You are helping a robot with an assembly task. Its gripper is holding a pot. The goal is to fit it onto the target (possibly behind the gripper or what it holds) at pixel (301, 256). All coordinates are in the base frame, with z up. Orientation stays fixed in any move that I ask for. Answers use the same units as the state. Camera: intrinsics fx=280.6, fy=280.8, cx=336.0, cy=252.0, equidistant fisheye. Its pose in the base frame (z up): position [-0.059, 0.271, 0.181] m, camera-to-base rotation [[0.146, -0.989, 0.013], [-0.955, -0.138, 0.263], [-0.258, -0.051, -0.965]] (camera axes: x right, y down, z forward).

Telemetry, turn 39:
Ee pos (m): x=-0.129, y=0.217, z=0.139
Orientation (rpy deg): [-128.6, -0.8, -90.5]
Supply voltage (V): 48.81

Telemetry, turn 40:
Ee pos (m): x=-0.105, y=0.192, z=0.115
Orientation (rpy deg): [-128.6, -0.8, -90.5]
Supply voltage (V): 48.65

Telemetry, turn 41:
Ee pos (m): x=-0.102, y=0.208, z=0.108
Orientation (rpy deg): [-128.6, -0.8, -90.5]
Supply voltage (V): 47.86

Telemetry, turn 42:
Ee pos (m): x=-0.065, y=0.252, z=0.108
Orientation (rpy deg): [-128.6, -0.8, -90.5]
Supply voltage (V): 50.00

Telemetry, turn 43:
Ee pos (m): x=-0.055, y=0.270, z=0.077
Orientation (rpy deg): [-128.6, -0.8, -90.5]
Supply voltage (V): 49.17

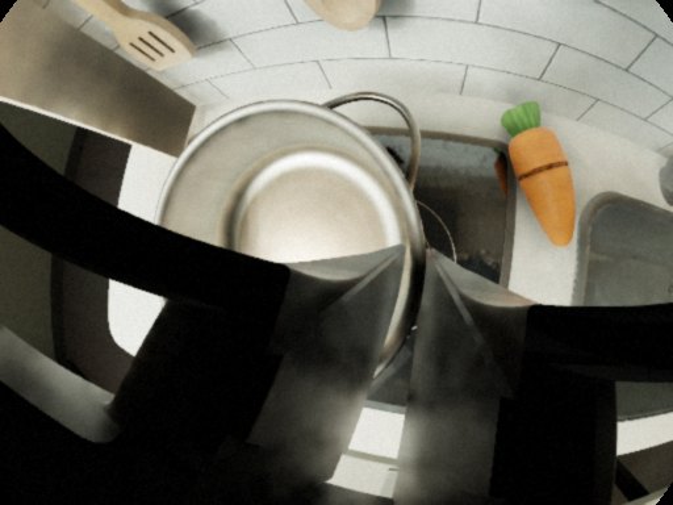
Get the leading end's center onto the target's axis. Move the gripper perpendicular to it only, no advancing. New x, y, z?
x=-0.059, y=0.288, z=0.077
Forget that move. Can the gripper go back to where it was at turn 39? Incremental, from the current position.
x=-0.074, y=-0.053, z=0.062
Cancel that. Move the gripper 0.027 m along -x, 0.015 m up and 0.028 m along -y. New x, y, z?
x=-0.082, y=0.242, z=0.092
